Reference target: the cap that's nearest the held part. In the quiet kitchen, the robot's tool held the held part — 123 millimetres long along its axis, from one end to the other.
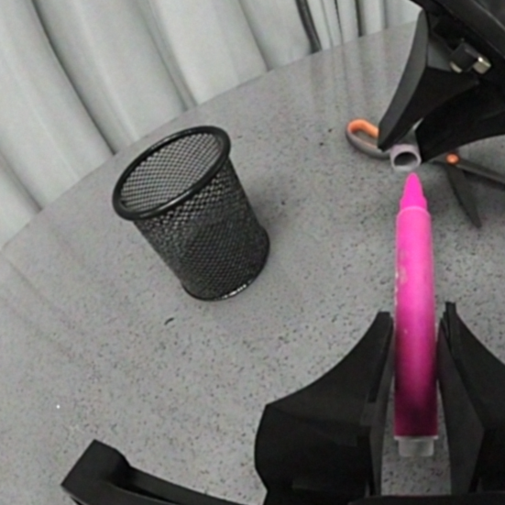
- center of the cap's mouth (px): (405, 161)
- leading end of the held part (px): (412, 174)
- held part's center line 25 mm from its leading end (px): (413, 216)
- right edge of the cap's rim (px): (417, 158)
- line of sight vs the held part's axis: 48°
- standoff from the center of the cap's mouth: 1.0 cm
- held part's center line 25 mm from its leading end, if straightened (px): (420, 212)
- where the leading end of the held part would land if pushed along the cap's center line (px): (410, 160)
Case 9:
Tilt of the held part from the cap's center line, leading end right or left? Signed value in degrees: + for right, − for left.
7
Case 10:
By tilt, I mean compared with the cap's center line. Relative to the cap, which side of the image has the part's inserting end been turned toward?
Right
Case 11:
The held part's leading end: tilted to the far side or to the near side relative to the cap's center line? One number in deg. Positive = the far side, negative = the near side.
-5
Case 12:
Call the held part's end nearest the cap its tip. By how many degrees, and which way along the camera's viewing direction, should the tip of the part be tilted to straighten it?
5° away from the camera
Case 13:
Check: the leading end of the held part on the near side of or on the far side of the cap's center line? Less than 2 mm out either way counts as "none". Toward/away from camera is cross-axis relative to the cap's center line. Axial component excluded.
none
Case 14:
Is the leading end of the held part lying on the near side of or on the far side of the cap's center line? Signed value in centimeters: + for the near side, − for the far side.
0.0
